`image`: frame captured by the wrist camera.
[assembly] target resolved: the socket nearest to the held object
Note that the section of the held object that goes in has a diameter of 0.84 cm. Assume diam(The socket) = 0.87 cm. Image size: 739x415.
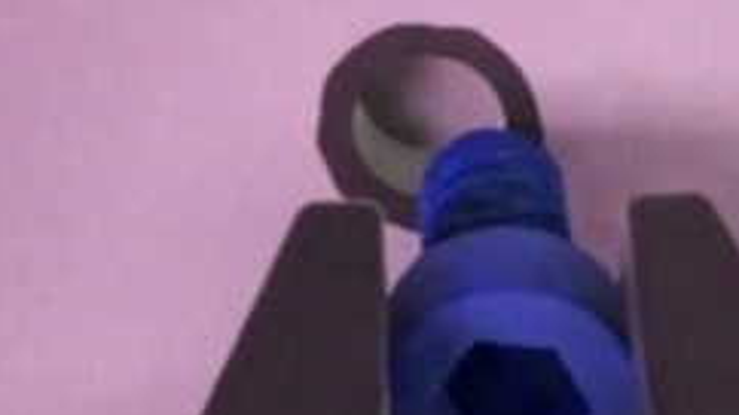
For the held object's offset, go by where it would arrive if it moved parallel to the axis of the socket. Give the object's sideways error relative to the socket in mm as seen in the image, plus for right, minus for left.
+3.6 mm
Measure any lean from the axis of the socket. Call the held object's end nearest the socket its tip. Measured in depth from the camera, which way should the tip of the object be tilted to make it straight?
Away from the camera
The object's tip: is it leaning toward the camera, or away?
toward
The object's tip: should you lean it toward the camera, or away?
away
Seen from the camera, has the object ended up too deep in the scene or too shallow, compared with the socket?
Too deep
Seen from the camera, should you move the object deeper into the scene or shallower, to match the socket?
Shallower
